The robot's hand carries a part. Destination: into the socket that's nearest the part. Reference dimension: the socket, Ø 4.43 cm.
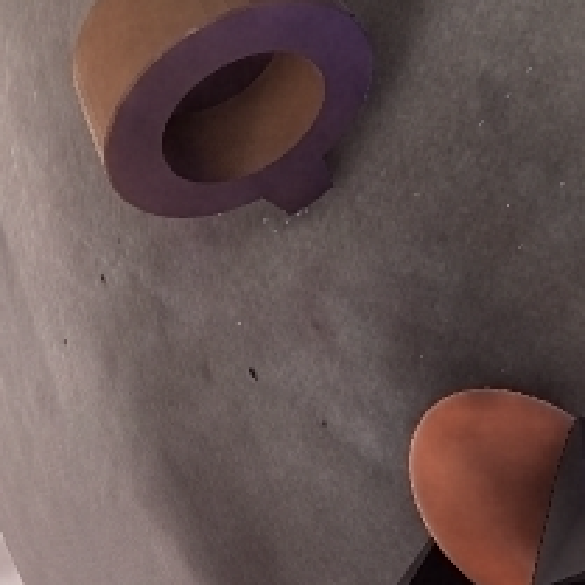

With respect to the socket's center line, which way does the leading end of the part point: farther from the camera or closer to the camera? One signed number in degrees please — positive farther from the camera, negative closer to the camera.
1

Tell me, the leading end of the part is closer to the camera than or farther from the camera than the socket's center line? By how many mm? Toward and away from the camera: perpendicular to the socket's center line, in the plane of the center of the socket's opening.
20 mm farther

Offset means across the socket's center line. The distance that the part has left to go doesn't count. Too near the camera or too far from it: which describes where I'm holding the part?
Too far from it.
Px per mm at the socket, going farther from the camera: 2.4
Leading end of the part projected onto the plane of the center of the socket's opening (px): (270, 158)
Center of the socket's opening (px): (245, 121)
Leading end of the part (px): (431, 409)
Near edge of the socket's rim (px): (216, 69)
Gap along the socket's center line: 79 mm

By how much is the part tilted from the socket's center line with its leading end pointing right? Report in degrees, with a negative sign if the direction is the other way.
-10

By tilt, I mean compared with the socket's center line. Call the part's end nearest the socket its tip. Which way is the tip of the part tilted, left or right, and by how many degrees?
Left, 10 degrees
